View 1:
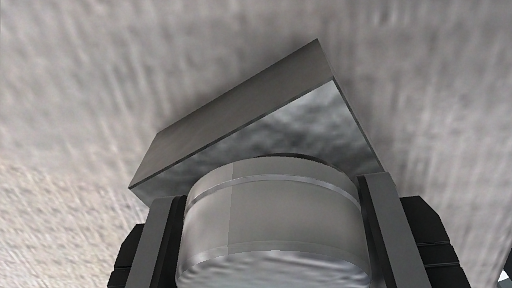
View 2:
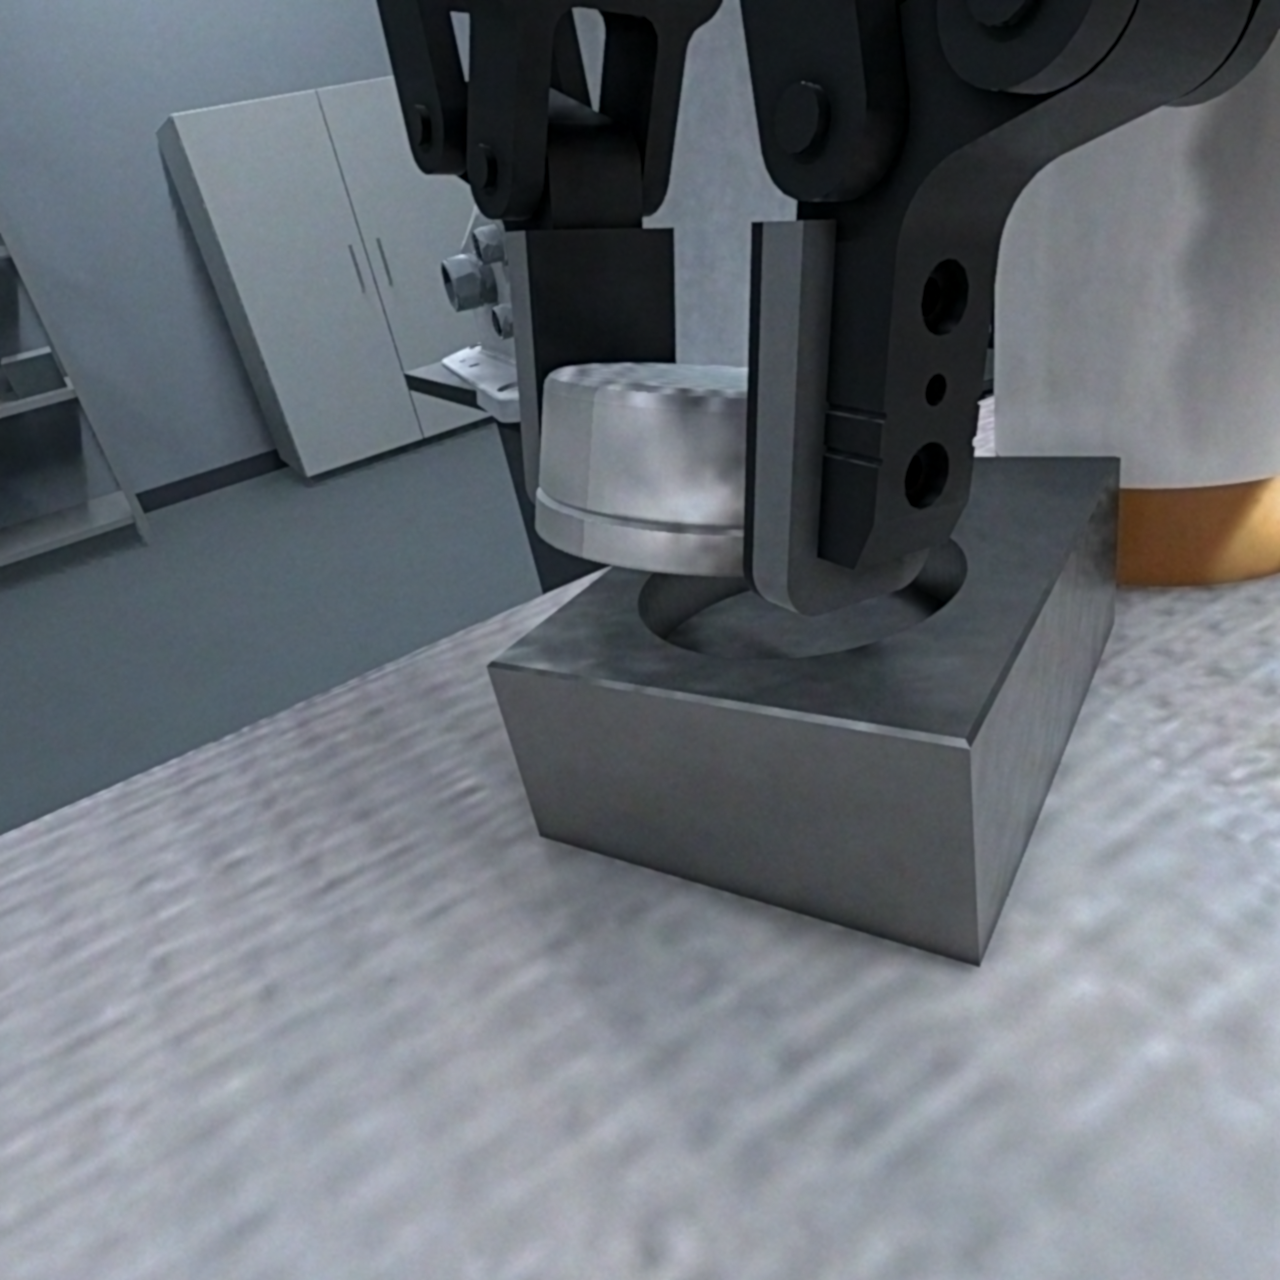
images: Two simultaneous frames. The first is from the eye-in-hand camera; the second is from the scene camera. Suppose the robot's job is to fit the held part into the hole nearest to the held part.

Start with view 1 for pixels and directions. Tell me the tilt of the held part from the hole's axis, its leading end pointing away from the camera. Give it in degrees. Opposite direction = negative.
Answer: -16

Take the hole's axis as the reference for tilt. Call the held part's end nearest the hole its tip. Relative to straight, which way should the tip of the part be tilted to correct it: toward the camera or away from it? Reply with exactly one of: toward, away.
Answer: away

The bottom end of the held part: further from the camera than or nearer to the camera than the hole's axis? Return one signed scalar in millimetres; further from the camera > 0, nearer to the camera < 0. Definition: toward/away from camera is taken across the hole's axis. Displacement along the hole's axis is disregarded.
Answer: -15.5
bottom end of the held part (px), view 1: (272, 209)
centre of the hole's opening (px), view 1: (283, 215)
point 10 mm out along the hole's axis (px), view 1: (284, 242)
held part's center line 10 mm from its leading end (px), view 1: (273, 249)
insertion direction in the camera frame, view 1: [0.03, -0.55, 0.84]
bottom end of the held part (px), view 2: (697, 531)
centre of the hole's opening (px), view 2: (796, 576)
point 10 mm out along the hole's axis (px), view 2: (787, 510)
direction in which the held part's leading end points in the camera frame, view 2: [-0.04, 0.94, 0.34]
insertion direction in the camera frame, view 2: [0.19, 0.87, 0.46]
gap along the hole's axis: 13.1 mm
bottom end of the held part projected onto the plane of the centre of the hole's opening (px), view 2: (714, 622)
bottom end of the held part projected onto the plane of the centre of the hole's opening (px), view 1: (272, 175)

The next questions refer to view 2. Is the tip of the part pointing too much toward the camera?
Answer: Yes
